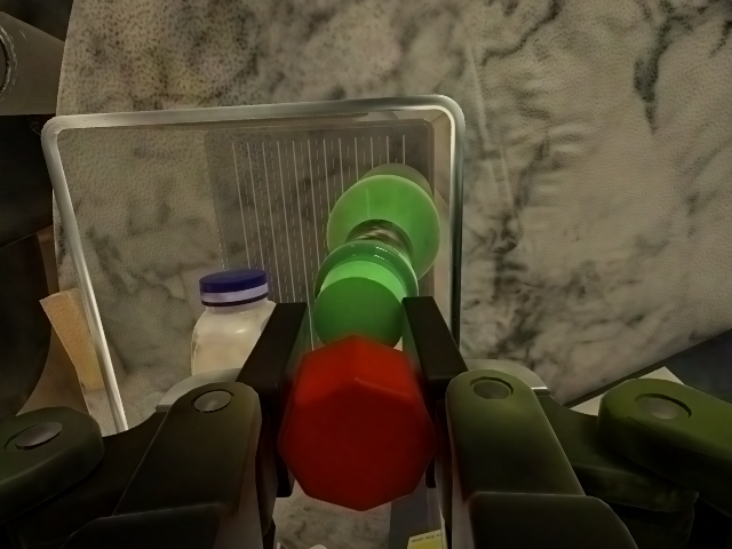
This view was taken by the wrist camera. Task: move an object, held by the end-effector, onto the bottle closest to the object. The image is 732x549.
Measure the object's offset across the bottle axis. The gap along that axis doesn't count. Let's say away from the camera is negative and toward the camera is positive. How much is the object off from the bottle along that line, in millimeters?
-1 mm
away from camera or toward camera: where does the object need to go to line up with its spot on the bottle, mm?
toward camera, 1 mm
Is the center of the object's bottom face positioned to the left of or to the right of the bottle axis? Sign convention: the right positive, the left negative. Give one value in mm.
4
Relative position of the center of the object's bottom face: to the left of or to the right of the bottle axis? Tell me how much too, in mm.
4 mm right
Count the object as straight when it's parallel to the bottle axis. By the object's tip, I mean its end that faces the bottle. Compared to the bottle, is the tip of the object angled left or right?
Left.
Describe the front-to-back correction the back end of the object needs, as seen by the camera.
Leaning away from the camera
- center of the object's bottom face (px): (357, 399)
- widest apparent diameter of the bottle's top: 93 px
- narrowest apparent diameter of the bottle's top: 84 px
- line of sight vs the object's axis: 33°
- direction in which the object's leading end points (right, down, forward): [-0.02, -0.30, 0.95]
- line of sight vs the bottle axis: 25°
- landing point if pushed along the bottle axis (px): (372, 330)
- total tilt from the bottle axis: 8°
